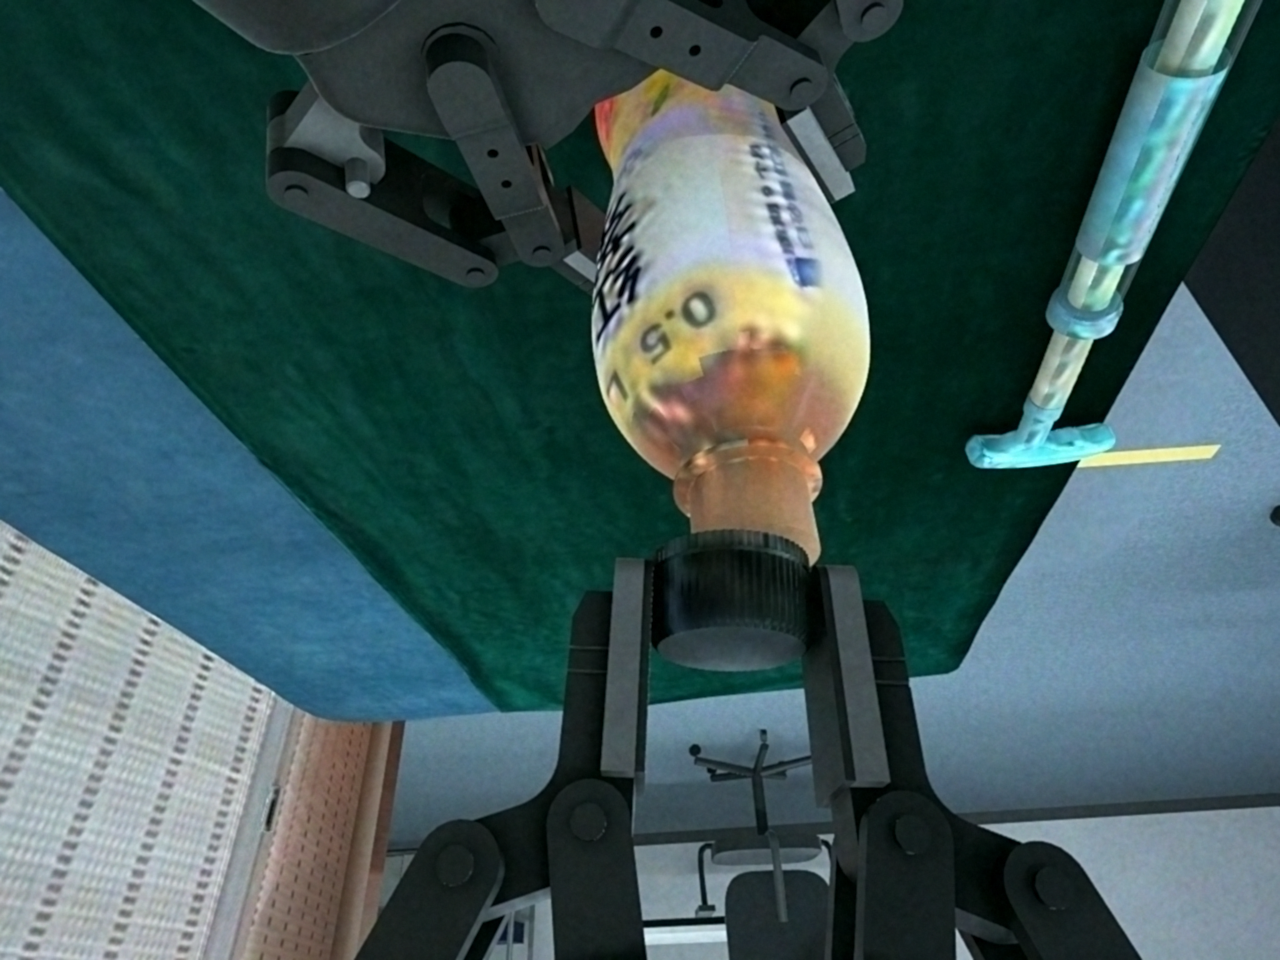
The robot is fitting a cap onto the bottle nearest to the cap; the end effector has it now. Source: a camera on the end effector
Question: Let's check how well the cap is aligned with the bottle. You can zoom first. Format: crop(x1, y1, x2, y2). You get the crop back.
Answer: crop(590, 430, 890, 730)
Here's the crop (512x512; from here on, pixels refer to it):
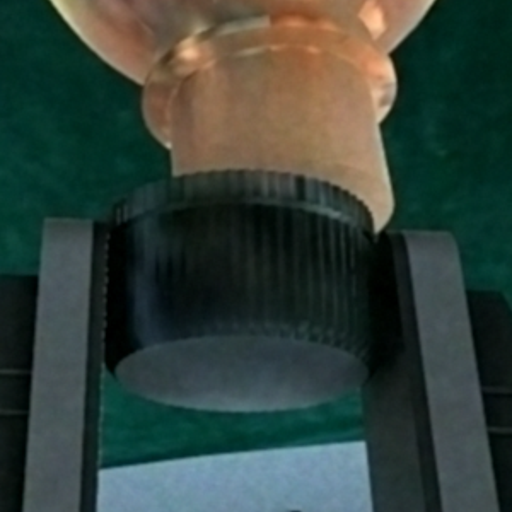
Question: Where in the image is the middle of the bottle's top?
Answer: x=284, y=217
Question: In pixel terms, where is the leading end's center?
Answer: x=236, y=227
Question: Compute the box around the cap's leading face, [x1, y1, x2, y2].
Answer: [103, 168, 372, 276]
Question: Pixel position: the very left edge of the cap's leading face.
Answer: x=104, y=232
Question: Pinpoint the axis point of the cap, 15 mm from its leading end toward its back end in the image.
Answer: x=240, y=358
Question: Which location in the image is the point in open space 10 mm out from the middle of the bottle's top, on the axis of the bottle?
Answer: x=295, y=296
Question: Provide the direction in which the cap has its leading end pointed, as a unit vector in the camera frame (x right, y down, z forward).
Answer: [0.04, -0.87, 0.50]
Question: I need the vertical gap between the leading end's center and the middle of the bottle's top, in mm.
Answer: 2.6 mm
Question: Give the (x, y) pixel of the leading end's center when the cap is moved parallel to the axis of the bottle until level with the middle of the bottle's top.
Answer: x=234, y=207
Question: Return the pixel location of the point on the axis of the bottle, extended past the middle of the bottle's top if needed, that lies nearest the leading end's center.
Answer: x=287, y=237
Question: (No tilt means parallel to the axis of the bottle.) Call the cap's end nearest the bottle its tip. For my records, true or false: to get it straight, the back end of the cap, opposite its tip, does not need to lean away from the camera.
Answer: True
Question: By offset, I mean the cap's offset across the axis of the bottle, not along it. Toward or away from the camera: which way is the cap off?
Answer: Toward the camera
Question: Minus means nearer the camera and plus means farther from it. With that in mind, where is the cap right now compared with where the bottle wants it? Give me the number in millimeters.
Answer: -3.6 mm
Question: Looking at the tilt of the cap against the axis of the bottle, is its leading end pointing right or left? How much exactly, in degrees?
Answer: Right, 4 degrees
